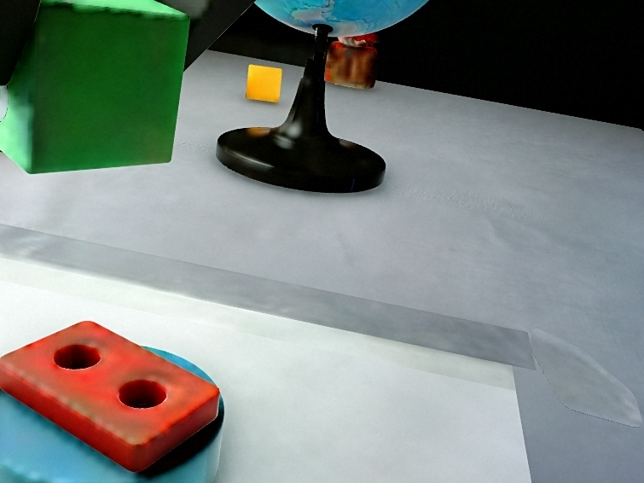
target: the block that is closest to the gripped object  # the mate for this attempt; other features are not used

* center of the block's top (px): (109, 373)
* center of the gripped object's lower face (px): (69, 142)
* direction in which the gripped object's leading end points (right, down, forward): [-0.22, 0.88, 0.41]
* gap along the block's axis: 52 mm
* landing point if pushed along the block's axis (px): (66, 378)
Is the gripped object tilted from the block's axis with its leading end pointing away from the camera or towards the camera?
away
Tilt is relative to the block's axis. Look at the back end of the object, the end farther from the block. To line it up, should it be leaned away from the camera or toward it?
Away
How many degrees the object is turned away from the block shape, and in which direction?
13° clockwise
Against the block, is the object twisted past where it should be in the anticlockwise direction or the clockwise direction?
clockwise
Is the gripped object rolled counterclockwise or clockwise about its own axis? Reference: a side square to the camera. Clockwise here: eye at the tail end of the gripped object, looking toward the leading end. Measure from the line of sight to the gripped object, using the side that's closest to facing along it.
counterclockwise
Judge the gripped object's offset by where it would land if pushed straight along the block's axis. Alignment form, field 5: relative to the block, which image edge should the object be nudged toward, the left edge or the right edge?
Right edge
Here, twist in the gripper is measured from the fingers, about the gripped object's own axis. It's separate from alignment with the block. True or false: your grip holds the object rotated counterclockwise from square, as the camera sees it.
False
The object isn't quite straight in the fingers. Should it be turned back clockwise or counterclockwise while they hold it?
It should be turned back counterclockwise, 2 degrees.
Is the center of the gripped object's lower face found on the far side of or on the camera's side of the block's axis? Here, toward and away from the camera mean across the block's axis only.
camera's side
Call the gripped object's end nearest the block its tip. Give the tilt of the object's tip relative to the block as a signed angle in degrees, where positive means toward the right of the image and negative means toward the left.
-3°
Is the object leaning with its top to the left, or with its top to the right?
Top to the right
